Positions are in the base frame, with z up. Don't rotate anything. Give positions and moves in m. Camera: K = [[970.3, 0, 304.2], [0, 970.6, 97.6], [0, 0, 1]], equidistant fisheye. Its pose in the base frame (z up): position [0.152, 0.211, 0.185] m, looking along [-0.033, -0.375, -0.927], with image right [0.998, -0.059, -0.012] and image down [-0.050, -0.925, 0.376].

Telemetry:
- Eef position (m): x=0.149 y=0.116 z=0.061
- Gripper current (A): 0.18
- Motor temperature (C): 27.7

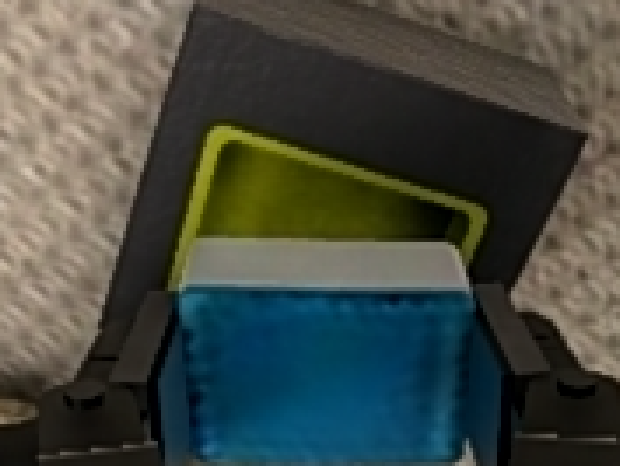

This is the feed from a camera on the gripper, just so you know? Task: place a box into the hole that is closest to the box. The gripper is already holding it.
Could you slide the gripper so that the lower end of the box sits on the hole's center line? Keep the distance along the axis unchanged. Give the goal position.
x=0.149 y=0.119 z=0.061
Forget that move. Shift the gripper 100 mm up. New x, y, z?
x=0.149 y=0.116 z=0.161
